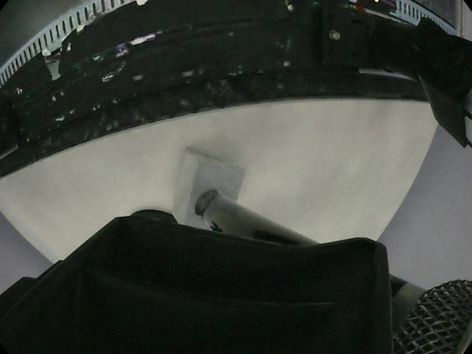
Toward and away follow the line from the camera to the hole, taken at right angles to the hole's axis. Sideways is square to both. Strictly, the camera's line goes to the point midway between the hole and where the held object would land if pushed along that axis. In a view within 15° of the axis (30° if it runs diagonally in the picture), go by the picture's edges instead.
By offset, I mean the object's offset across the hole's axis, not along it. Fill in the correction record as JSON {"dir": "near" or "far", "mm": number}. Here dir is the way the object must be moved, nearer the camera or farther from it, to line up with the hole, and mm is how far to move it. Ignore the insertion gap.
{"dir": "near", "mm": 4}
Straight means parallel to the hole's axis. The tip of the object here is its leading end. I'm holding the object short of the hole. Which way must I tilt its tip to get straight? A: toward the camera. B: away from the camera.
A
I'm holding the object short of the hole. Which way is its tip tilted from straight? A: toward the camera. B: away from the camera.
B
